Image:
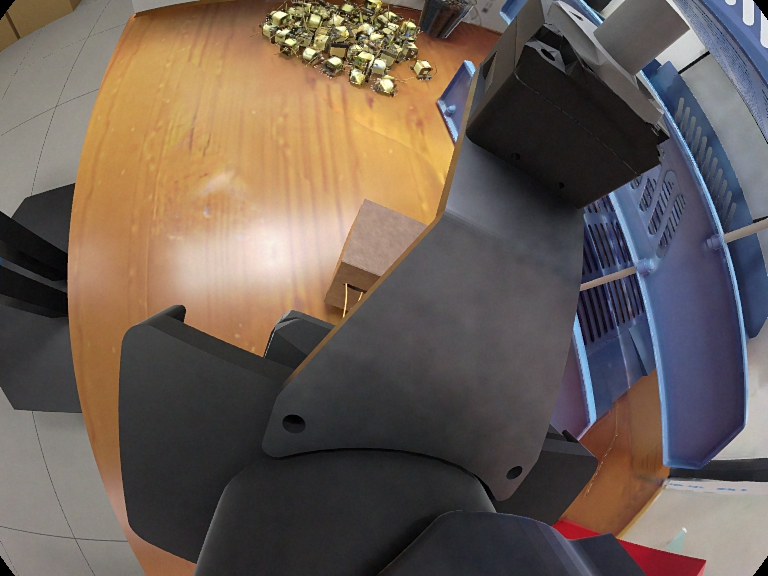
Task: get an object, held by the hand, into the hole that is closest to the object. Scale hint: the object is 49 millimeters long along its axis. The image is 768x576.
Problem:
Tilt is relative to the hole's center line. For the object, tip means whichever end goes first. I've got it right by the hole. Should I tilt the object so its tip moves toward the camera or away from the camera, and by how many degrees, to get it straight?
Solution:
Tip toward the camera, 6°
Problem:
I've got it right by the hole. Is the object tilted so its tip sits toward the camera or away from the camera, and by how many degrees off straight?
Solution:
Tip away from the camera, 6°
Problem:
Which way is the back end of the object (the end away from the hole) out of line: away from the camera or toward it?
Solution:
Toward it
